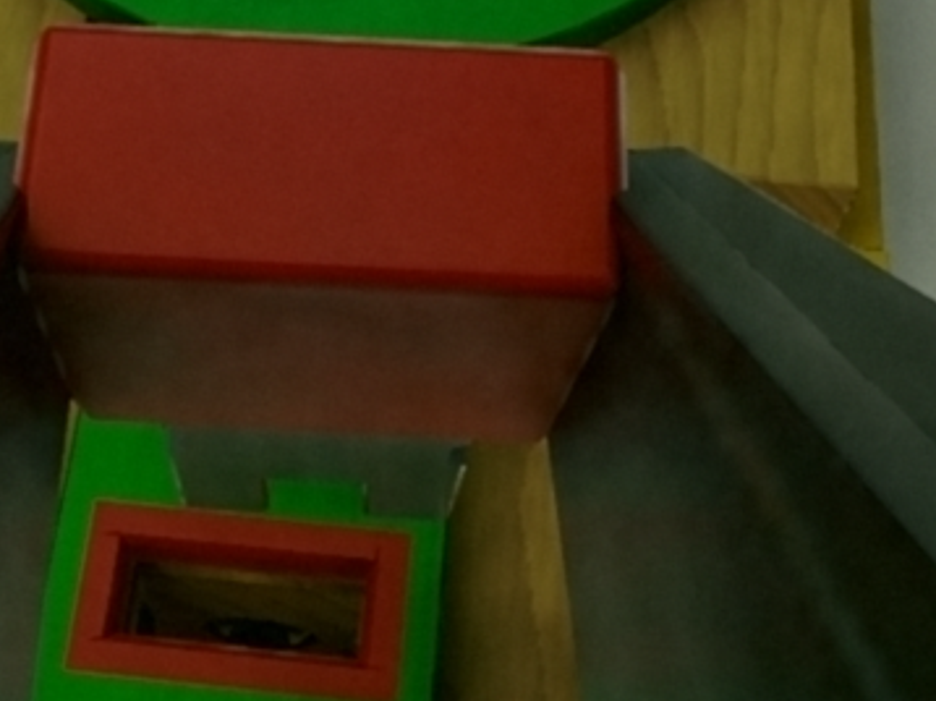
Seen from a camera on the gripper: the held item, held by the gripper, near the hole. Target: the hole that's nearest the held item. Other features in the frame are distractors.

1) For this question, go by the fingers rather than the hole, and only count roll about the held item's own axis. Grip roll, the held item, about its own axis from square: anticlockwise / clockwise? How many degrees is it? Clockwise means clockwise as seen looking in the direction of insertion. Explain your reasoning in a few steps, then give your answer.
Across its lower end, its midline runs from (203, 482) to (432, 494)
Square in the fingers, that would run from (202, 487) to (432, 489)
So it's rolled about 2° clockwise
Final answer: clockwise, 2 deg
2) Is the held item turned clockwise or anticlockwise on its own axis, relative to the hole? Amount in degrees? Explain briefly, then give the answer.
Across its lower end, its midline runs from (203, 482) to (432, 494)
Matched to the hole, that would run from (203, 475) to (431, 500)
So it's rolled about 3° anticlockwise
Final answer: anticlockwise, 3 deg
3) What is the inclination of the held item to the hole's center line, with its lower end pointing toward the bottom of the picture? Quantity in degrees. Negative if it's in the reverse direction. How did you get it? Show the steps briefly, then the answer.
Lower end at (317, 488)
50 mm back along its center line: (323, 171)
If it were straight, that would be at (295, 81)
The difference has a component of 88.2 px toward the bottom of the picture
At about 23.45 px/mm, that's 88.2 / 23.45 = 3.8 mm
Its upper end leans asin(3.8 / 50) = 4° that way, so its lower end points toward the top of the picture
Final answer: -4
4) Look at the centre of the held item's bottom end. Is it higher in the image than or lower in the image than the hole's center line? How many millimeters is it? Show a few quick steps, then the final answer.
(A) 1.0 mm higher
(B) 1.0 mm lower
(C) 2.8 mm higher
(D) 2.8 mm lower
Lower end at (317, 488), hole at (241, 599)
Gap along the axis ≈ 16.3 mm
Pushed straight in, it lands at (321, 559)
Its miss has a component of 40.7 px toward the top of the picture
Scale that way ≈ 14.33 px/mm
Offset = 40.7 / 14.33 = 2.8 mm
Final answer: C
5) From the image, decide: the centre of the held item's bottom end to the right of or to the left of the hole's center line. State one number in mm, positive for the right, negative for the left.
5.6
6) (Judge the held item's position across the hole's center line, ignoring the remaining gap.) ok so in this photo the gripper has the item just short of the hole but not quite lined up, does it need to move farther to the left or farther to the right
farther to the left
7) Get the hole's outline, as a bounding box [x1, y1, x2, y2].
[109, 540, 370, 661]
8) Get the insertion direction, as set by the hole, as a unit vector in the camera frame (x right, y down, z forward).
[-0.01, 0.51, 0.86]
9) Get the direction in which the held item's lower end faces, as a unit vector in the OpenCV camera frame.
[-0.03, 0.44, 0.90]
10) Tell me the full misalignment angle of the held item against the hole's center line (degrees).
4 deg
